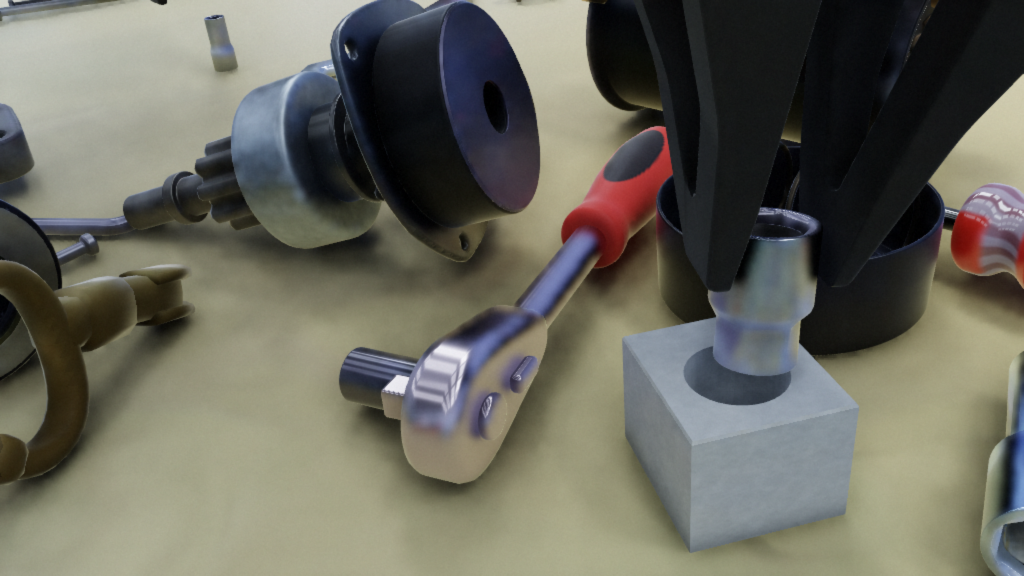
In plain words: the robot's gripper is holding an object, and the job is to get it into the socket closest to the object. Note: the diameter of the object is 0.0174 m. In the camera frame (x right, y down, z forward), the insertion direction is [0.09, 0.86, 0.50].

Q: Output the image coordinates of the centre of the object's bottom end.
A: (754, 357)
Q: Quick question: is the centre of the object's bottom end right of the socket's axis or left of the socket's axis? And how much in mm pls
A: right, 2.9 mm
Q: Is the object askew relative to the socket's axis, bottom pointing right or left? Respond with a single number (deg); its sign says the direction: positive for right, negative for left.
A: -2
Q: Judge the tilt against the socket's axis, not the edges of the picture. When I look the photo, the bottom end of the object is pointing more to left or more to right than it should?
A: left
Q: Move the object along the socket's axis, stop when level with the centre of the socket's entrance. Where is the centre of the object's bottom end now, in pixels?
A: (754, 364)
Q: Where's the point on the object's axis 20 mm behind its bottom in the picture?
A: (765, 249)
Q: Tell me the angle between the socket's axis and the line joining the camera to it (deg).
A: 54°
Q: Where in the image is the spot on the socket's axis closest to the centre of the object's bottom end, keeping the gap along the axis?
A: (736, 366)
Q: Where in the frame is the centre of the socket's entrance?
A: (736, 373)
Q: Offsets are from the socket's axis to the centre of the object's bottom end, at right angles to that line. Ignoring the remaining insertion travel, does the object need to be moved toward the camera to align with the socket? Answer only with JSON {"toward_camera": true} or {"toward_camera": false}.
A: {"toward_camera": true}
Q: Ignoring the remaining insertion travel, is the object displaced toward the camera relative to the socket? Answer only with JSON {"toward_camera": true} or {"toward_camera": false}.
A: {"toward_camera": false}
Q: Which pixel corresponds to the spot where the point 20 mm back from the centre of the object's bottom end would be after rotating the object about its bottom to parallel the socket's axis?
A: (760, 256)
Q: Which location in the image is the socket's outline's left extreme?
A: (683, 369)
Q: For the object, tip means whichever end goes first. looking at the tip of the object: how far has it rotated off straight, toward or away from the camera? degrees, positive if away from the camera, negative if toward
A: -9°
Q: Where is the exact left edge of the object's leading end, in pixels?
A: (712, 353)
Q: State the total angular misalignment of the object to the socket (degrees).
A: 9°
